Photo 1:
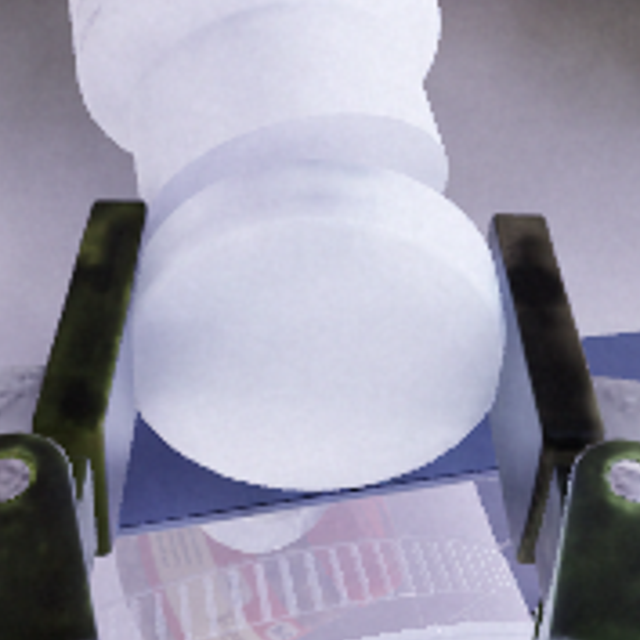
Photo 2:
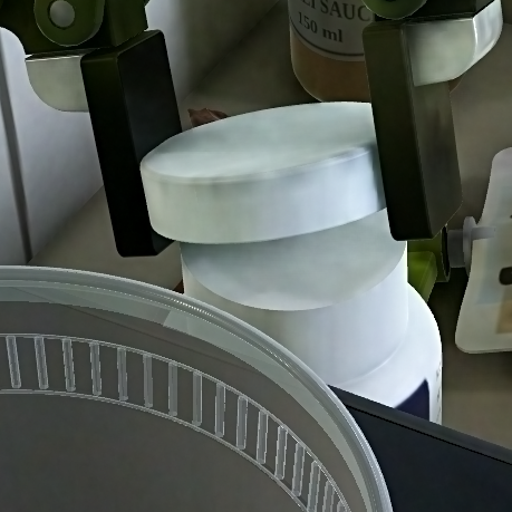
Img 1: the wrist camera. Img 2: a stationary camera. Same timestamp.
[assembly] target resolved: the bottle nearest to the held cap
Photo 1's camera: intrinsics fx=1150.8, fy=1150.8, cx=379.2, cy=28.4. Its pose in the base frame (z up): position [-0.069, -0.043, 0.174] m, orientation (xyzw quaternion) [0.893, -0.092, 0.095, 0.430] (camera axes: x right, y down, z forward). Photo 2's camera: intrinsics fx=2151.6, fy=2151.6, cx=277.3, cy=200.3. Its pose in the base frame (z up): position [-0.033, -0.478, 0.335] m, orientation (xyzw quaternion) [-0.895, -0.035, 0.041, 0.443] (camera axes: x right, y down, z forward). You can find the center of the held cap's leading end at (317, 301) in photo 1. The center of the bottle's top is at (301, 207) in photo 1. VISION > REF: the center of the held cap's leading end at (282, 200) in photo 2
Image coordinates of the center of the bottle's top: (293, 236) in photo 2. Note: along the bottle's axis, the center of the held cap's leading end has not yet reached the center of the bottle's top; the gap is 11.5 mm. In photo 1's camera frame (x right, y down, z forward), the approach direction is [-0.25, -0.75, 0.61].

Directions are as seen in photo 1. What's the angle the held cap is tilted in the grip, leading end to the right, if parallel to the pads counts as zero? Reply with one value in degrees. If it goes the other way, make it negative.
0
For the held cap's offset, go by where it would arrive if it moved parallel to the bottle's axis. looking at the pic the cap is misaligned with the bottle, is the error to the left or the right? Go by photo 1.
to the left
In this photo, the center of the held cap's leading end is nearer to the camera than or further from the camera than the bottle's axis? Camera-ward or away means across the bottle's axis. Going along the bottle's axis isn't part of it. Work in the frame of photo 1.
further
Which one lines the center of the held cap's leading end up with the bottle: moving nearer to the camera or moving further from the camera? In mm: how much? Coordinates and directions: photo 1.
nearer, 4.6 mm
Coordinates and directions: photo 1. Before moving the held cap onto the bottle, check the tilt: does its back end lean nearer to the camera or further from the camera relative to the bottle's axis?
nearer
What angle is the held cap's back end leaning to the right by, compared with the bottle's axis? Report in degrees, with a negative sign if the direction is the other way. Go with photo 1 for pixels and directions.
-10
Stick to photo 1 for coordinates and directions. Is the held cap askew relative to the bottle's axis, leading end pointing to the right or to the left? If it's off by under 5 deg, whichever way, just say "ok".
right
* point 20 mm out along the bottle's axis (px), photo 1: (335, 346)
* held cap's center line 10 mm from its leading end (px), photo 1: (317, 360)
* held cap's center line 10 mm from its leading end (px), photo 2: (273, 146)
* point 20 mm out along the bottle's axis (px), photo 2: (288, 146)
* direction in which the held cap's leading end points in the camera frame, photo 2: [0.17, 0.95, 0.27]
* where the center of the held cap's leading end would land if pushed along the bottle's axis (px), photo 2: (285, 252)
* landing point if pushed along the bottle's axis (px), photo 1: (298, 225)
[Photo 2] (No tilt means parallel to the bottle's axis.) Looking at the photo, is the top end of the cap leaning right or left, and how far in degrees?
Left, 7°
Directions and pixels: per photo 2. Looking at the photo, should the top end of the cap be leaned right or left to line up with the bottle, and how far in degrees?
Right, 7°
